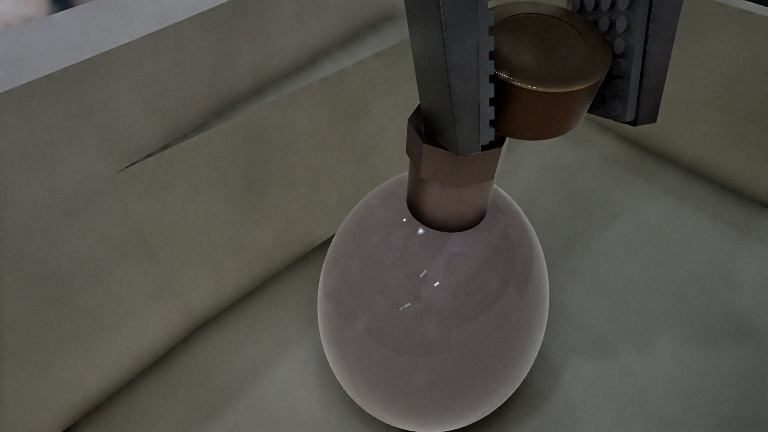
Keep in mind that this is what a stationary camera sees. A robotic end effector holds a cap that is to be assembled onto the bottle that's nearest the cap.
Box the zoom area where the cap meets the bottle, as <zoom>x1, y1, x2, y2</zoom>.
<zoom>320, 0, 660, 340</zoom>
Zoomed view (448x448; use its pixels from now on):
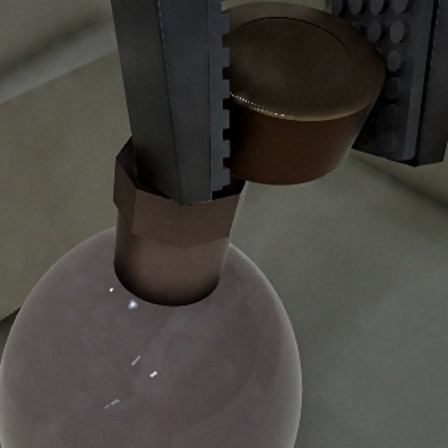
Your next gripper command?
Swing the cap's back end 3° left and 8° away from the camera, pivoting on its bottom. Shift the cap 11.8 mm left and 8.1 mm towards the camera. Then guide it straight on.
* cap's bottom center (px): x=263, y=125
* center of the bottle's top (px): x=185, y=159
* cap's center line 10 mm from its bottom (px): x=280, y=77
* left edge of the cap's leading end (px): x=180, y=108
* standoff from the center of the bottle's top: 4.1 mm
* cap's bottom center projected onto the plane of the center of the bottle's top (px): x=258, y=145
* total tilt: 8°
